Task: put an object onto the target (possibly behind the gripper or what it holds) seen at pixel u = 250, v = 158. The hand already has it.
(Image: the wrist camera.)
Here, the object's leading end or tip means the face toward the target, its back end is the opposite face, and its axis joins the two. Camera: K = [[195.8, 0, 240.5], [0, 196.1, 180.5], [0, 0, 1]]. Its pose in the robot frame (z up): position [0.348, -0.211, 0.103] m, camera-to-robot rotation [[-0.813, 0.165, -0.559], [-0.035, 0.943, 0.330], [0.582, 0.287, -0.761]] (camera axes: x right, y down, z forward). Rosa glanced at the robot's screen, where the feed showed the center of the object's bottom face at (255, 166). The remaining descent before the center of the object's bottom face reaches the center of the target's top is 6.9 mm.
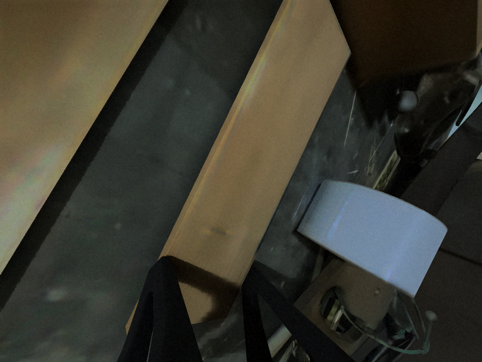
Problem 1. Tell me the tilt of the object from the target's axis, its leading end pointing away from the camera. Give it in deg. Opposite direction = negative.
+0.3
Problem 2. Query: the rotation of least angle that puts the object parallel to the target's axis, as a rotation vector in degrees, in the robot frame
[-1, 0, 0]
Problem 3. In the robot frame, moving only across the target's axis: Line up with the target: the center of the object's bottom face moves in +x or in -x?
-x
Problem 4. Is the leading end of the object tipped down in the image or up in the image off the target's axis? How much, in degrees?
down, 1.0°
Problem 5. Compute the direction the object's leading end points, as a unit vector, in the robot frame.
[0.00, 0.02, -1.00]
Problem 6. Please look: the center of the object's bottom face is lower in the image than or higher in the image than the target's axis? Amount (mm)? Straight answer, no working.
lower, 3.9 mm
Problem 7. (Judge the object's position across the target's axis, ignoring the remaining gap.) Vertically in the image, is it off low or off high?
Low
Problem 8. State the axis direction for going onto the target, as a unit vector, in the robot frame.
[0.00, 0.00, -1.00]
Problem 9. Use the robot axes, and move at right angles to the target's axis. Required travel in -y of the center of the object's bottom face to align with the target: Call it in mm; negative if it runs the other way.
+3.6
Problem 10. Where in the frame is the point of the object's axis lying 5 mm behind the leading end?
(260, 168)
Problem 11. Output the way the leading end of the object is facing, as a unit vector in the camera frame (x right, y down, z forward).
[-0.58, -0.27, 0.77]
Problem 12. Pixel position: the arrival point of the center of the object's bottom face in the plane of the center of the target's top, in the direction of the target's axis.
(248, 164)
